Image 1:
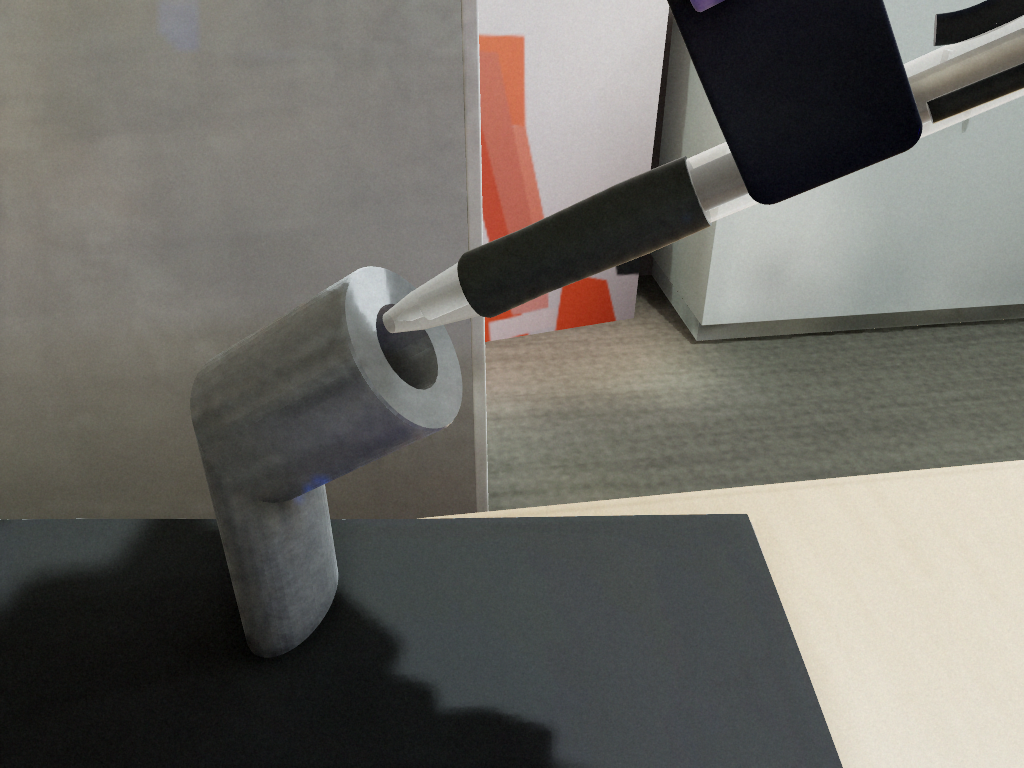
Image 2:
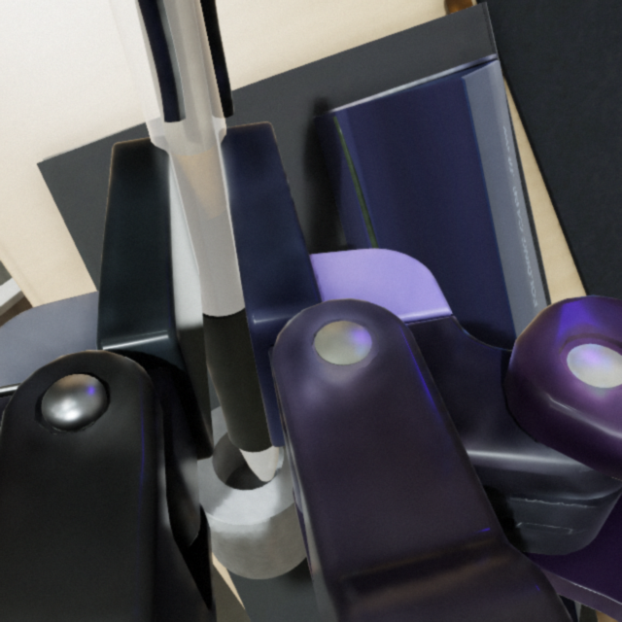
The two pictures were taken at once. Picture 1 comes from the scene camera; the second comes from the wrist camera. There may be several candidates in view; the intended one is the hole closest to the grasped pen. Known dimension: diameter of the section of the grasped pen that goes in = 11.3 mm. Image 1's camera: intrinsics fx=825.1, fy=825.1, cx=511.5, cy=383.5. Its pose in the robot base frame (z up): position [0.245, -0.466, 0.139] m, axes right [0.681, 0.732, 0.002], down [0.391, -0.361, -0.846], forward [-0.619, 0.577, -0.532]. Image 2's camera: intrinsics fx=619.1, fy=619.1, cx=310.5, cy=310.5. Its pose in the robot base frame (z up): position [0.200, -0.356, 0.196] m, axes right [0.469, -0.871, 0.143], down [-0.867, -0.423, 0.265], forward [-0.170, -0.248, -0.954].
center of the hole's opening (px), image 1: (408, 346)
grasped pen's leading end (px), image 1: (389, 323)
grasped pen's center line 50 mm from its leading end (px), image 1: (665, 205)
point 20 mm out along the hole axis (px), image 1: (499, 297)
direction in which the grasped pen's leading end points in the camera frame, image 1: [-0.87, 0.32, 0.38]
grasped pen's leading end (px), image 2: (266, 474)
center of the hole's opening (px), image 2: (248, 456)
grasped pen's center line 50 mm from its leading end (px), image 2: (231, 317)
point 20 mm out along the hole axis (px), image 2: (237, 411)
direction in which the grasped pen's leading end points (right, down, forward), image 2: [0.07, 0.71, 0.70]
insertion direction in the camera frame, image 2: [0.03, 0.64, 0.77]
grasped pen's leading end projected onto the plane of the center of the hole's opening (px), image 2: (267, 478)
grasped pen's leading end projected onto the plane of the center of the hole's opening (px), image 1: (380, 328)
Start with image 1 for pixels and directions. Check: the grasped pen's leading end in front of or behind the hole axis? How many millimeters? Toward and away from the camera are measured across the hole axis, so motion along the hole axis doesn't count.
in front, 5.0 mm
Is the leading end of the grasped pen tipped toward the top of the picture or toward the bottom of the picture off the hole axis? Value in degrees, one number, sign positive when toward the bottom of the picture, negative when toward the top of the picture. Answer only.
-5
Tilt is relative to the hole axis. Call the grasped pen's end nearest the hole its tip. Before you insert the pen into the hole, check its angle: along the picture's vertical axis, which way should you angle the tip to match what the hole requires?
Down
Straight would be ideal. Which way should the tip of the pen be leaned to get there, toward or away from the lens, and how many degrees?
Away from the lens, 3°
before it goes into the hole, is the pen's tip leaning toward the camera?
yes
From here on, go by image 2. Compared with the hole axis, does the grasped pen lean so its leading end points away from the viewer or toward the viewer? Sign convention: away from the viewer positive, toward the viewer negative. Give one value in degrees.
-6
